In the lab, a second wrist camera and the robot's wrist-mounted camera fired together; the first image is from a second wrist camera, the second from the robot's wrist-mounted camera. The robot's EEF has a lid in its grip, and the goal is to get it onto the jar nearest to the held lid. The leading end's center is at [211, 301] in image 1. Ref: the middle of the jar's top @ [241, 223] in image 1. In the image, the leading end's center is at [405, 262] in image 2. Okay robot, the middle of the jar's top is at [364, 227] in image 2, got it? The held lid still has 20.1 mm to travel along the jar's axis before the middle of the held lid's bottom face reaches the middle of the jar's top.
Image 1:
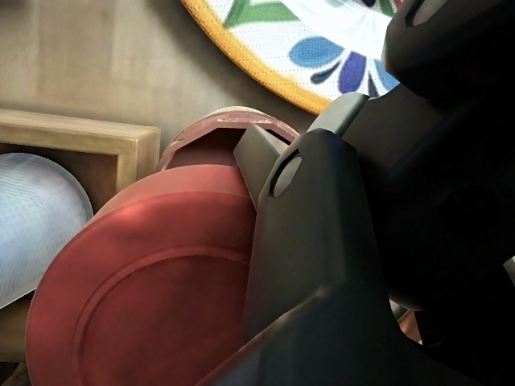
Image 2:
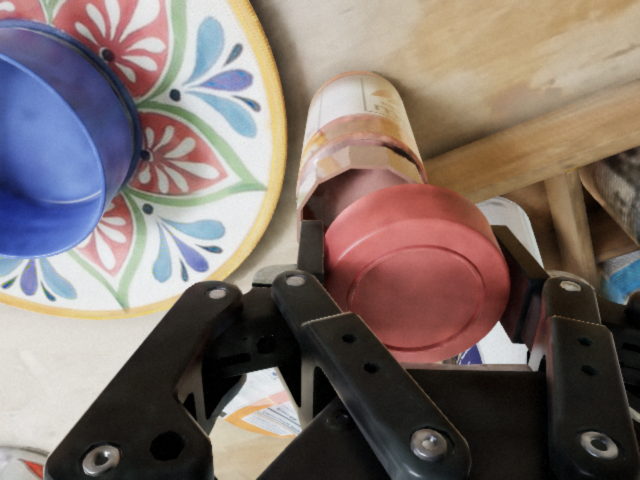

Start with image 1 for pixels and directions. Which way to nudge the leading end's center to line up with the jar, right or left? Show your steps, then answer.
Leading end at [211, 301], jar at [241, 223]
Gap along the axis ≈ 20.1 mm
Pushed straight on, it lands at [215, 262]
Its miss has a component of 24.9 px left
Scale that way ≈ 4.08 px/mm
Offset = 24.9 / 4.08 = 6.1 mm
Final answer: Right
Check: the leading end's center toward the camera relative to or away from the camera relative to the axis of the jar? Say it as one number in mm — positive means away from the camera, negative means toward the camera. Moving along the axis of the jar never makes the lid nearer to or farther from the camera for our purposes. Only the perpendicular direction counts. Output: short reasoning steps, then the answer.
Image 1: leading end at [211, 301], jar at [241, 223]
Image 2: leading end at [405, 262], jar at [364, 227]
Let g be the gap along the axis, d the offset away from image 1's camera, and s the offset to the right in image 1
s ≈ -6.1 mm
In image 1 it looks 15.3 mm out along the axis: 0.31 g + 0.95 d + 0.09 s = 15.3
In image 2 it looks 12.4 mm out along the axis: 0.53 g - 0.29 d - 0.8 s = 12.4
Solving: g = 19.8 mm, d = 10.2 mm
Final answer: 10.2
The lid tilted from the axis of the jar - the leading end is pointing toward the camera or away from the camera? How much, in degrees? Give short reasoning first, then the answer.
If it were straight, the lid would be seen about 28° from end-on
It's seen about 29° from end-on
Its rear end leans 29 - 28 = 1° away from the camera, so its leading end points toward the camera
Final answer: Toward, 1°
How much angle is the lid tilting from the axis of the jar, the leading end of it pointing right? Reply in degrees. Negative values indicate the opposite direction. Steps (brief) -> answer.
Leading end at [211, 301]
20 mm back along its center line: [202, 366]
If it were straight, that would be at [204, 364]
The difference has a component of 1.7 px left
At about 6.49 px/mm, that's 1.7 / 6.49 = 0.3 mm
Its rear end leans asin(0.3 / 20) = 1° that way, so its leading end points right
Final answer: 1
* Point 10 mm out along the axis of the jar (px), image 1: [242, 237]
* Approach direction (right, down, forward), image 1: [-0.05, -0.24, 0.97]
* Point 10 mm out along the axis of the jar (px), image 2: [366, 243]
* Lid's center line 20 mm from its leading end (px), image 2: [415, 302]
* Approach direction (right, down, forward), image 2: [0.02, -0.54, 0.84]
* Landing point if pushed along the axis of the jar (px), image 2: [398, 229]
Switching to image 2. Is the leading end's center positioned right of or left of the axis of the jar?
Right
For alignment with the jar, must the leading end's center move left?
Yes
